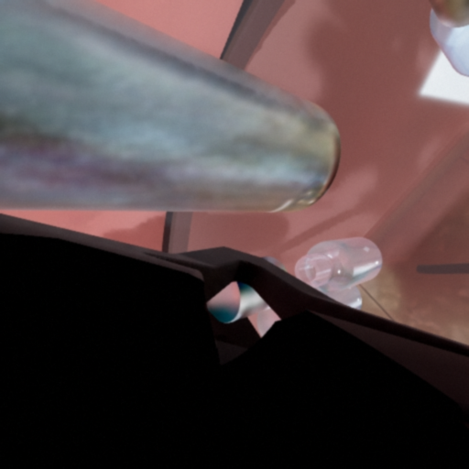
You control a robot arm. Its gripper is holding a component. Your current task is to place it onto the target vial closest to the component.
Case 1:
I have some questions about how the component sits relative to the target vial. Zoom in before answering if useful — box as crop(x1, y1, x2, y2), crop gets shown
crop(200, 170, 400, 370)
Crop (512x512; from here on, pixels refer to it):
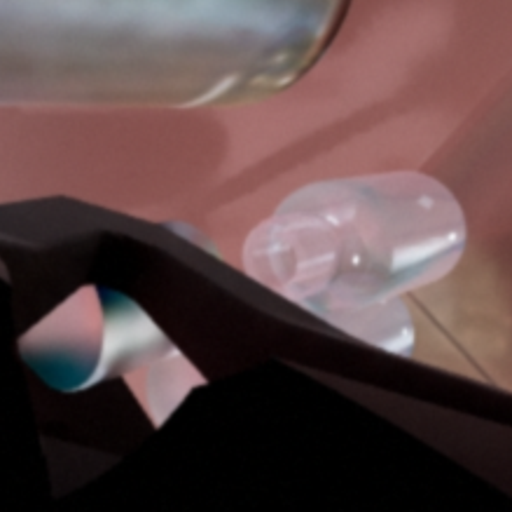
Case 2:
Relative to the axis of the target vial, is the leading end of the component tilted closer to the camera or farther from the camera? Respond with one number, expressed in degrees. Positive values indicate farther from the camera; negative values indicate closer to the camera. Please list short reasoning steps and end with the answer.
Leading end at (178, 284)
20 mm back along its center line: (63, 313)
If it were straight, that would be at (64, 312)
The difference has a component of 1.0 px farther from the camera
At about 5.83 px/mm, that's 1.0 / 5.83 = 0.2 mm
Its back end leans asin(0.2 / 20) = 1° that way, so its leading end points closer to the camera
Answer: -1
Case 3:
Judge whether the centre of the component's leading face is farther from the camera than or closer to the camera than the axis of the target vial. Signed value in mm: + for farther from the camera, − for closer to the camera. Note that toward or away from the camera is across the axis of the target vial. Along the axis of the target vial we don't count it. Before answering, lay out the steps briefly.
Leading end at (178, 284), target vial at (273, 260)
Gap along the axis ≈ 29.6 mm
Pushed straight on, it lands at (299, 254)
Its miss has a component of 26.2 px closer to the camera
Scale that way ≈ 5.41 px/mm
Offset = 26.2 / 5.41 = 4.8 mm
Answer: -4.8
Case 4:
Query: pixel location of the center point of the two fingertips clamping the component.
(80, 293)
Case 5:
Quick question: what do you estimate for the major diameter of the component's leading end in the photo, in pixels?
130
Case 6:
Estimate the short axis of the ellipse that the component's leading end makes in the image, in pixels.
96
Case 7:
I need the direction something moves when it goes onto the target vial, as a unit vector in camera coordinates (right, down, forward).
[0.72, -0.05, 0.69]
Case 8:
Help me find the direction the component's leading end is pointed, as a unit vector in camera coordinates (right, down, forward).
[0.72, -0.05, 0.69]
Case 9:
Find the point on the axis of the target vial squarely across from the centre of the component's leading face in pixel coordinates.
(151, 290)
